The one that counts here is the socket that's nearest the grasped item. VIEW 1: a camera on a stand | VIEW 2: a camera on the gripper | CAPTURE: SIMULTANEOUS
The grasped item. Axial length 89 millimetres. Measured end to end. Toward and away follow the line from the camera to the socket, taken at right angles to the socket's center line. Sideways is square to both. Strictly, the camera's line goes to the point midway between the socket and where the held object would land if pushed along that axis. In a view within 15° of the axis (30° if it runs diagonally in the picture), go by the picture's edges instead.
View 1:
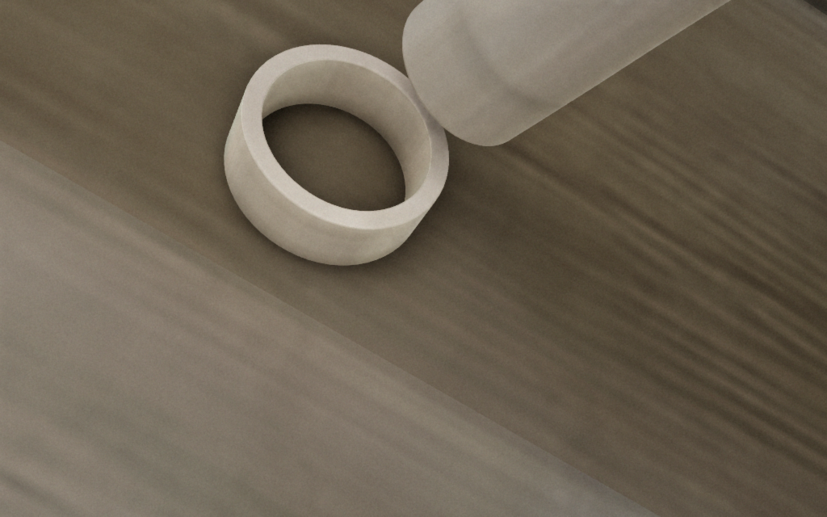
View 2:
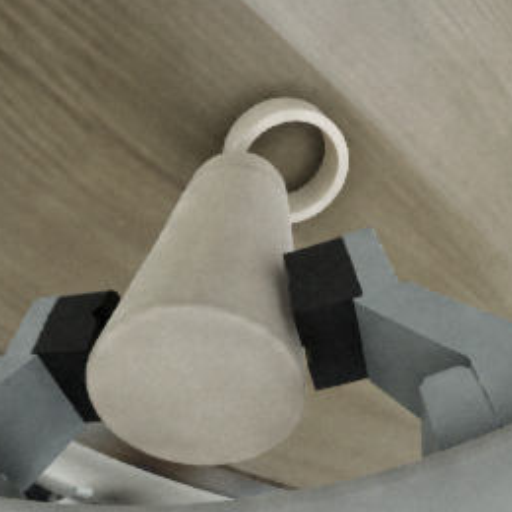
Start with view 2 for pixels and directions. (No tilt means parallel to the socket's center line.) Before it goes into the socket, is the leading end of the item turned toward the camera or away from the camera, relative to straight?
away

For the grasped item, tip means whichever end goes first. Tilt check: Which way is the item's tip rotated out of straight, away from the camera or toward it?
The tip is rotated 14.3° away from the camera.

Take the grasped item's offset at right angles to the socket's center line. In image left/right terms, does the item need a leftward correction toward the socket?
No

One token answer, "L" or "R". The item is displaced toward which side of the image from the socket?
L
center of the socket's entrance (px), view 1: (349, 132)
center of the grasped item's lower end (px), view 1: (464, 73)
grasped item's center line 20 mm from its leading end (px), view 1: (540, 17)
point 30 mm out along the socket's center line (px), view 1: (409, 24)
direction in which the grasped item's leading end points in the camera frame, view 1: [-0.60, 0.32, 0.74]
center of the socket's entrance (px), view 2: (290, 169)
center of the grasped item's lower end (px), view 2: (236, 199)
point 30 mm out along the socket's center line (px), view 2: (318, 213)
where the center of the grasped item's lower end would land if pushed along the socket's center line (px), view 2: (230, 181)
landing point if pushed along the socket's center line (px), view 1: (436, 114)

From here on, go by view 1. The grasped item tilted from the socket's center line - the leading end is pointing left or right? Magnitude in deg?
left, 15.7°

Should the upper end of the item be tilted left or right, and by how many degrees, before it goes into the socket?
Left, 15.7 degrees
